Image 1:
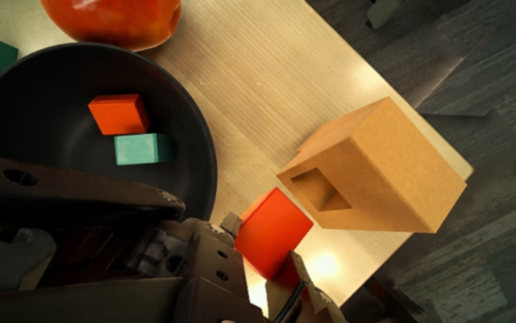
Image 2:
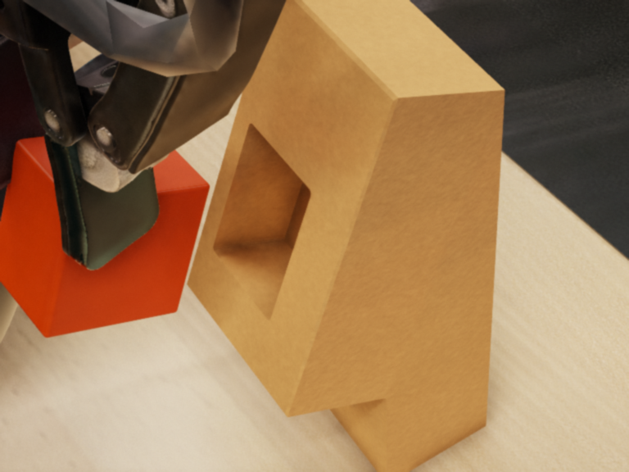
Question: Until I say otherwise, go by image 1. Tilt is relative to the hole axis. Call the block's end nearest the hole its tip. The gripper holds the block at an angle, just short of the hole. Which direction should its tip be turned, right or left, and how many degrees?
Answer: Right, 4 degrees
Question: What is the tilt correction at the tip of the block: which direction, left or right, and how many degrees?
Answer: Right, 4°
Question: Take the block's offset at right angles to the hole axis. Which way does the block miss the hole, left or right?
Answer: left
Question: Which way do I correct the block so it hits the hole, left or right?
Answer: right
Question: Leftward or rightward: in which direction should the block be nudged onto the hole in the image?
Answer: Rightward
